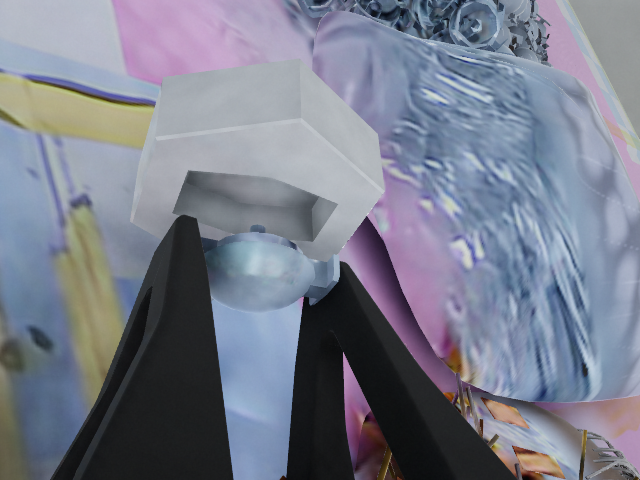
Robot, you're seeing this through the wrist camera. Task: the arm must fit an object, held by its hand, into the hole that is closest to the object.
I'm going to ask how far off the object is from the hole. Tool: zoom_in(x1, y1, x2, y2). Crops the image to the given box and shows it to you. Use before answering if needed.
zoom_in(80, 80, 350, 350)
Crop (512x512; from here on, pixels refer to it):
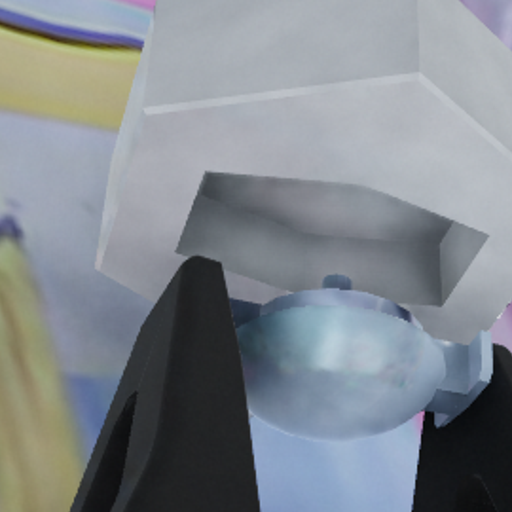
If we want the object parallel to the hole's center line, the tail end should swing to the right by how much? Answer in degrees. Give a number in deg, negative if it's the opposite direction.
1
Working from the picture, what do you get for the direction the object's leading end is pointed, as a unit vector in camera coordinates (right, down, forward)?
[-0.01, -0.84, 0.54]
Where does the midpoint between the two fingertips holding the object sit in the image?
[331, 330]
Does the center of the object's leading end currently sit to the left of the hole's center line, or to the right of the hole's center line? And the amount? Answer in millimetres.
Right, 0.6 mm
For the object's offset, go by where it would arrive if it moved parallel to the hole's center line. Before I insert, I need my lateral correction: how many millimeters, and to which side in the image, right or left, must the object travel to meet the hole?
0.6 mm, left
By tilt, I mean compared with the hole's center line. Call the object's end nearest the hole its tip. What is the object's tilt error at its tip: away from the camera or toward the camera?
The tip is off by 3° toward the camera.
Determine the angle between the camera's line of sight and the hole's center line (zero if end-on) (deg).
52 degrees
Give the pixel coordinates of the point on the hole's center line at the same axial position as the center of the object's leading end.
[331, 290]
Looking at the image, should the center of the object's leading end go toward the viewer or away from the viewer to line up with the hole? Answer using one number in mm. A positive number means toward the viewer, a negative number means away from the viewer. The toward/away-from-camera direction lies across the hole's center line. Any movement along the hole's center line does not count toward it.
-1.6
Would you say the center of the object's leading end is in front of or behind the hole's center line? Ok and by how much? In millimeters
In front, 1.6 mm
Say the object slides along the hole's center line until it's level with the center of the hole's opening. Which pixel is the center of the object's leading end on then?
[337, 235]
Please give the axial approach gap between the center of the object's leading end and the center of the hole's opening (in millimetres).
6.9 mm
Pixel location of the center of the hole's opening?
[332, 243]
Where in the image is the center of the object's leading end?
[336, 282]
